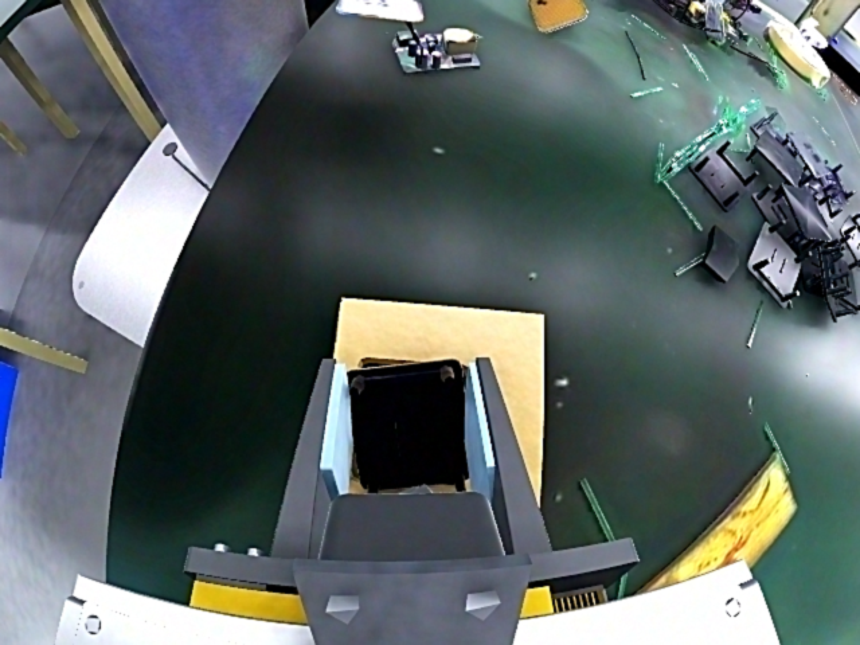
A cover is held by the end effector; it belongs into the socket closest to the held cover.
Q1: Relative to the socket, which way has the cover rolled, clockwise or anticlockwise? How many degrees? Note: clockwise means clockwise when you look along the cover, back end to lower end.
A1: Anticlockwise, 11°
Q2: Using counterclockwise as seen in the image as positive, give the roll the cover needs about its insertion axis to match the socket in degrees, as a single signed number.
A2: -11
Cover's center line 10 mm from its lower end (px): (409, 436)
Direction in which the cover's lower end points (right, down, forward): [-0.04, -0.07, 1.00]
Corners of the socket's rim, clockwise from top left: (358, 356), (470, 364), (463, 489), (347, 480)
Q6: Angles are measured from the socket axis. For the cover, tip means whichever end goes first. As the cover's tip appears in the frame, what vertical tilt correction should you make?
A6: Tip tilted down
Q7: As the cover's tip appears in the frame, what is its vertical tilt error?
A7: Tip tilted up
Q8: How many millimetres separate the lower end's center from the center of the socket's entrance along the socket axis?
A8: Unclear when looking along the axis: roughly 3 to 20 mm. A side view would help.
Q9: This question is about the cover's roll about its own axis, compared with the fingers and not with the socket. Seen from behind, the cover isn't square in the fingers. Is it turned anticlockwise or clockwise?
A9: anticlockwise
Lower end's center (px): (409, 426)
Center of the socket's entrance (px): (409, 422)
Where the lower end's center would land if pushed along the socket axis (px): (408, 427)
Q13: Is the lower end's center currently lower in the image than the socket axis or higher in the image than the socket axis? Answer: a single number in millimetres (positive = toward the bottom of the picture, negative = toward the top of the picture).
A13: 1.8
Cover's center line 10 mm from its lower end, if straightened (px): (409, 425)
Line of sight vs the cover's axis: 18°
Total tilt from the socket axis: 21°
